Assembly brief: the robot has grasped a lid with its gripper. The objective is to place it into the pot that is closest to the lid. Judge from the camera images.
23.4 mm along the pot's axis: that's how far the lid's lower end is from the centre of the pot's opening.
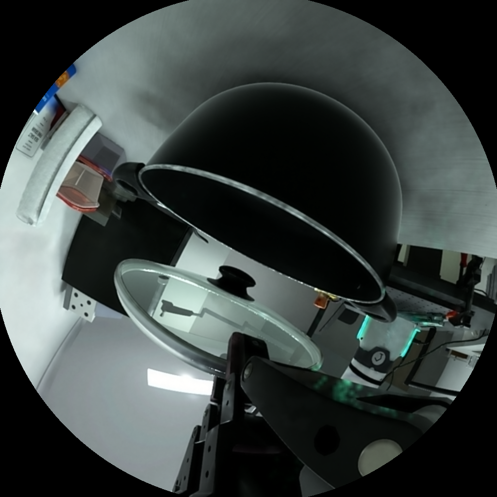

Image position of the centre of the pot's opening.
(253, 249)

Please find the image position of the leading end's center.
(240, 269)

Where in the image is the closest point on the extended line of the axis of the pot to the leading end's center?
(242, 271)

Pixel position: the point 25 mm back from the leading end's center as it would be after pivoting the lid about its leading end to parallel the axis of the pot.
(230, 288)

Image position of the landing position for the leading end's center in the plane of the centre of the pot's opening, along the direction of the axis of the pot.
(249, 251)

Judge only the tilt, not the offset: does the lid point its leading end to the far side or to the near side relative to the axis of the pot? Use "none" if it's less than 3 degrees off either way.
none

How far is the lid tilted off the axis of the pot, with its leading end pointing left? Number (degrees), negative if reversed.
2

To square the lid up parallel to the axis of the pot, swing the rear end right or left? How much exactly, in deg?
2 degrees left
